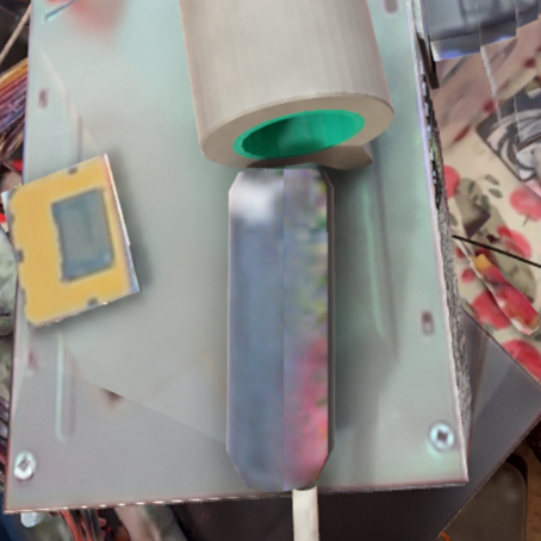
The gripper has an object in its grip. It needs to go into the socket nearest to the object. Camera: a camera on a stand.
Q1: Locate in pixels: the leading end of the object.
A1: (281, 167)

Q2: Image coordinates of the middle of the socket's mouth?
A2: (299, 136)

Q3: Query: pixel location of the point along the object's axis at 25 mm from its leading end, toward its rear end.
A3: (283, 285)

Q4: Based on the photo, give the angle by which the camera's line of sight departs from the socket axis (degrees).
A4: 71.0

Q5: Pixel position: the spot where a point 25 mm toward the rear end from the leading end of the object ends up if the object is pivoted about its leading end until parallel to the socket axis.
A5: (303, 283)

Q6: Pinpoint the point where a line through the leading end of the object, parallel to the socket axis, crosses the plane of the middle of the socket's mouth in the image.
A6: (280, 159)

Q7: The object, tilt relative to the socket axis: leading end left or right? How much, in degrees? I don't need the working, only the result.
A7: 9.7 degrees right

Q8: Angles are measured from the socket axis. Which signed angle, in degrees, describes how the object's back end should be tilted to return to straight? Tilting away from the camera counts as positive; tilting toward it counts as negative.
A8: -12.7°

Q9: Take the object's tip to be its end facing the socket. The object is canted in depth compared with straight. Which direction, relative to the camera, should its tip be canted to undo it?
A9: Away from the camera

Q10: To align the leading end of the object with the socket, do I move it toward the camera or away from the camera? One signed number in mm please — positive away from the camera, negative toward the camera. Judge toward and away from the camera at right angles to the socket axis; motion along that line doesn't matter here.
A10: -12.6

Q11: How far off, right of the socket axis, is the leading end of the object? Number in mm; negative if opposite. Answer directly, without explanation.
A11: -4.7

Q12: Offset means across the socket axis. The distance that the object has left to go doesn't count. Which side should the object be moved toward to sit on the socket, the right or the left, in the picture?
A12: right

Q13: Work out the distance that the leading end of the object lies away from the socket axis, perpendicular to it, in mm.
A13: 13.5
